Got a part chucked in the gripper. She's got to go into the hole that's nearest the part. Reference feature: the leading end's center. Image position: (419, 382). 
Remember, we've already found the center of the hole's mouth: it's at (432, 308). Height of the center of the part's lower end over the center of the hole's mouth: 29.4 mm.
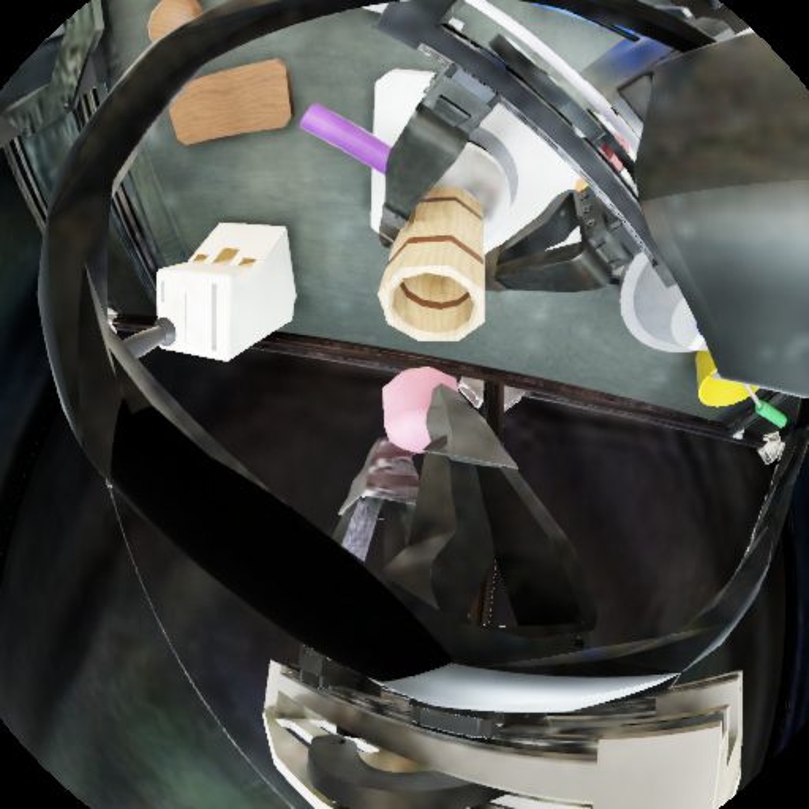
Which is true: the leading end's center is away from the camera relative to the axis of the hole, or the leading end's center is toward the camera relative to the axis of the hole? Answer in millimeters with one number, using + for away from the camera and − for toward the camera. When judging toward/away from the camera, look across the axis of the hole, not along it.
12.0

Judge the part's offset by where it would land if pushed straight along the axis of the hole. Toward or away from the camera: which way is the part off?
Away from the camera

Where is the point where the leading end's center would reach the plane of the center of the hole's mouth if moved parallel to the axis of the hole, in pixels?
(428, 327)

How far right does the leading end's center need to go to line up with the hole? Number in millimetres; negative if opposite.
0.5

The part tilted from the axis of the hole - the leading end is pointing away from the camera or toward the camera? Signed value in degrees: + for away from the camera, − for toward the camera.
3

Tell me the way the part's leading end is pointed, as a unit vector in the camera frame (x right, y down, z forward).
[-0.07, -0.83, 0.55]

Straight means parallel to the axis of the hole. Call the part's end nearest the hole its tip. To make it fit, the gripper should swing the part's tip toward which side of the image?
Right

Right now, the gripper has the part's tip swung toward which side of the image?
Left

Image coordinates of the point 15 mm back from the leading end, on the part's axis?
(423, 416)

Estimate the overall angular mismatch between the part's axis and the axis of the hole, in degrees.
13
